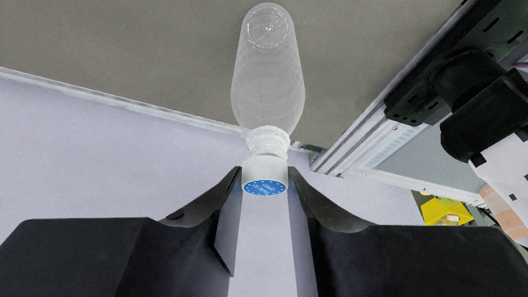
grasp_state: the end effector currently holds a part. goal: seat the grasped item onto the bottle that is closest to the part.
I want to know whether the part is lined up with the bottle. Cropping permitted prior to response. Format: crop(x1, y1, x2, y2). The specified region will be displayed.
crop(210, 110, 310, 210)
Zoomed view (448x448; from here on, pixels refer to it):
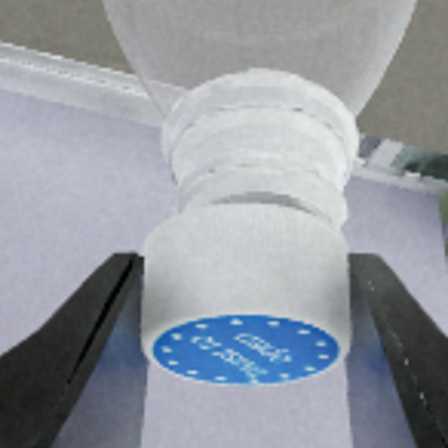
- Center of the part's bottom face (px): (246, 253)
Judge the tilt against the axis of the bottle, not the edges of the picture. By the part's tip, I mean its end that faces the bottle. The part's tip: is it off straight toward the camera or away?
Toward, by 8°.
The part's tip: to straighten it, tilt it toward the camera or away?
Away, by 8°.
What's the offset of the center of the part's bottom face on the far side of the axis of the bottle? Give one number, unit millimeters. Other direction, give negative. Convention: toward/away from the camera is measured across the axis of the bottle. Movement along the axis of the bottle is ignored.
-2.7
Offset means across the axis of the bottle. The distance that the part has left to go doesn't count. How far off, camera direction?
2.7 mm too close to the camera.
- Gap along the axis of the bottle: 3.6 mm
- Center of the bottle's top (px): (259, 244)
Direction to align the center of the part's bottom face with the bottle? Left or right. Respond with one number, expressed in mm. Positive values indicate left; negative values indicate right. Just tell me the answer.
-2.0
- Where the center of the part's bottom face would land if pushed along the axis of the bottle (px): (246, 233)
